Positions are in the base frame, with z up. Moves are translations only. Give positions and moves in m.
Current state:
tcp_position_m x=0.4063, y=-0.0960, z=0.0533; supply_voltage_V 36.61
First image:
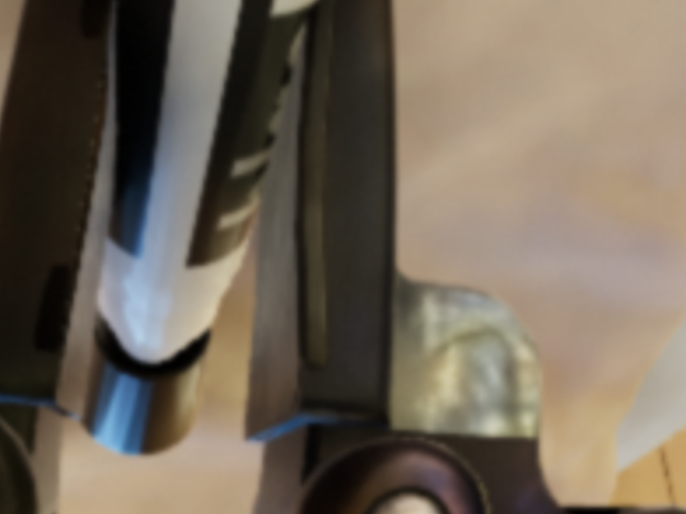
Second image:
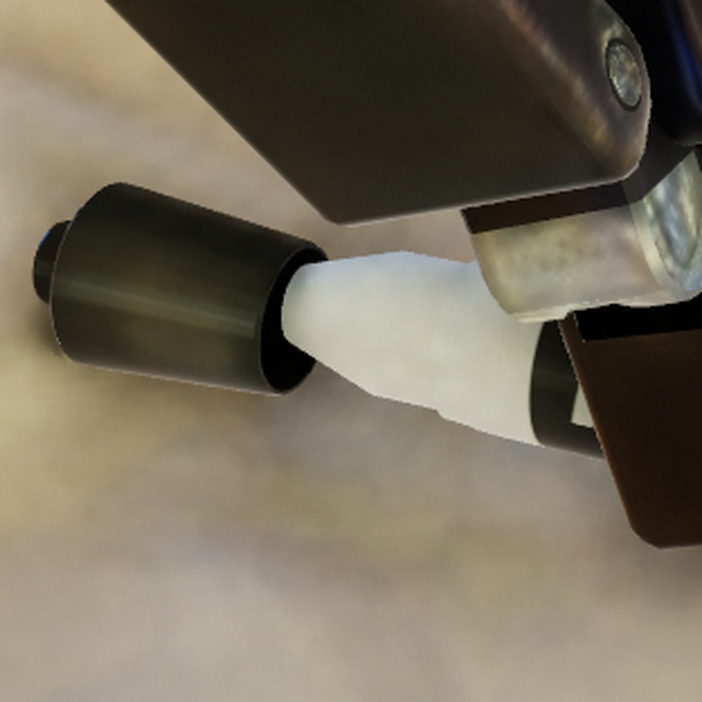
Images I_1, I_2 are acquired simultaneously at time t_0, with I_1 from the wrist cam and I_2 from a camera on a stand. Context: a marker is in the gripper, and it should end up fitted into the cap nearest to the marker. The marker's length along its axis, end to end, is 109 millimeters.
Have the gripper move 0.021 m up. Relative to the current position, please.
x=0.0000, y=0.0000, z=0.0210
